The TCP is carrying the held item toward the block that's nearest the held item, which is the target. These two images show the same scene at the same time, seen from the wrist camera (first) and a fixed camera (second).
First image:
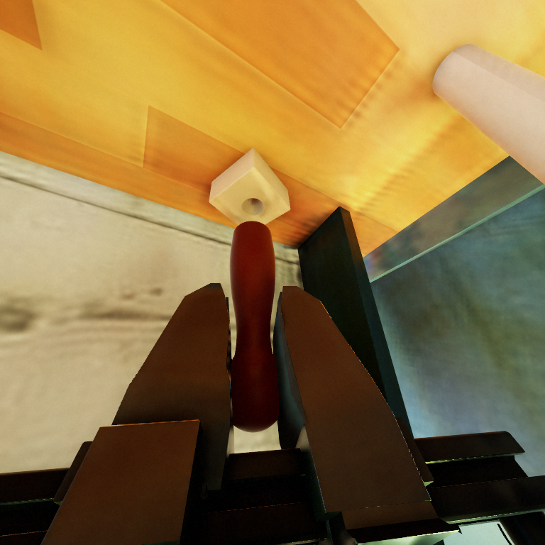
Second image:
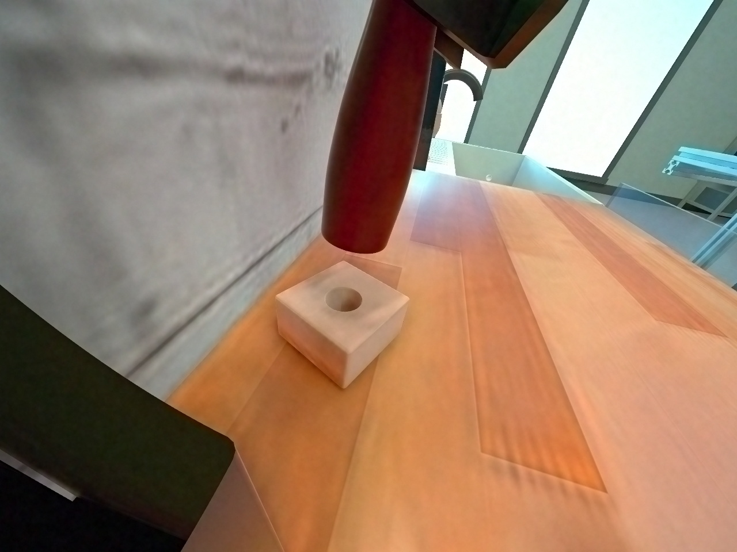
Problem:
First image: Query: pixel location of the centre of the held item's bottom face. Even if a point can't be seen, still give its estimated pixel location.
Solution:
[252, 235]
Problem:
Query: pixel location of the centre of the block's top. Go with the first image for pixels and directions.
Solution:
[250, 206]
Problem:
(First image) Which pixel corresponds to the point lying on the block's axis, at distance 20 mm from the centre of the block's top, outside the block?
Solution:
[251, 235]
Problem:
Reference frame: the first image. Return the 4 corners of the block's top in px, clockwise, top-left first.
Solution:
[207, 202], [254, 166], [291, 209], [248, 235]
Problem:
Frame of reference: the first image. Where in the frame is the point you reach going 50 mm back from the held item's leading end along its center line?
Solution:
[253, 344]
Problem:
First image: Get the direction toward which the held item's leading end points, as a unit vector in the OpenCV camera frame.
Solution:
[-0.07, -0.77, 0.63]
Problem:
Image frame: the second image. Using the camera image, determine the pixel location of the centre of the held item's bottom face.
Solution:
[354, 237]
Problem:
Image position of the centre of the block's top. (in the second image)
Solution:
[345, 296]
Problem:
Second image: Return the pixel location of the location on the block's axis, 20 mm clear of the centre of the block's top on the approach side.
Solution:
[351, 238]
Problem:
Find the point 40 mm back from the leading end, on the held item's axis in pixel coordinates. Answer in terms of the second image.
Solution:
[400, 32]
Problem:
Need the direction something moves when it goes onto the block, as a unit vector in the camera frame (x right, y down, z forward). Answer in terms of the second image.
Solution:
[-0.13, 0.80, 0.58]
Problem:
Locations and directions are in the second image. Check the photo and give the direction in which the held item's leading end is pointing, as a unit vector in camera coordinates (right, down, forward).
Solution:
[-0.23, 0.80, 0.55]
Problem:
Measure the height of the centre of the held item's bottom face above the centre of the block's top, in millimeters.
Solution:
20.5 mm
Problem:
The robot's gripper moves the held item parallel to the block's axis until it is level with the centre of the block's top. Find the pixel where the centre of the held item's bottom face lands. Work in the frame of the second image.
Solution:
[347, 297]
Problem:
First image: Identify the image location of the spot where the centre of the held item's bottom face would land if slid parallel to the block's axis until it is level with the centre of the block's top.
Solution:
[251, 205]
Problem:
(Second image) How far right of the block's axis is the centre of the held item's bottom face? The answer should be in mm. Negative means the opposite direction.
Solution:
0.6
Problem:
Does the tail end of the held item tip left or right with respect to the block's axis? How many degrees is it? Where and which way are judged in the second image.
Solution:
Right, 6 deg
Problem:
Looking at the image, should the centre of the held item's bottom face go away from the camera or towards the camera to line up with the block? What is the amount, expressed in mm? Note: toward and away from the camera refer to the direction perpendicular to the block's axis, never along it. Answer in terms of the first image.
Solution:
Away, 0.5 mm
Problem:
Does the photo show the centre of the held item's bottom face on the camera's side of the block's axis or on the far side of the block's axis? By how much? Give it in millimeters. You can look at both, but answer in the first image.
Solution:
Camera's side, 0.5 mm
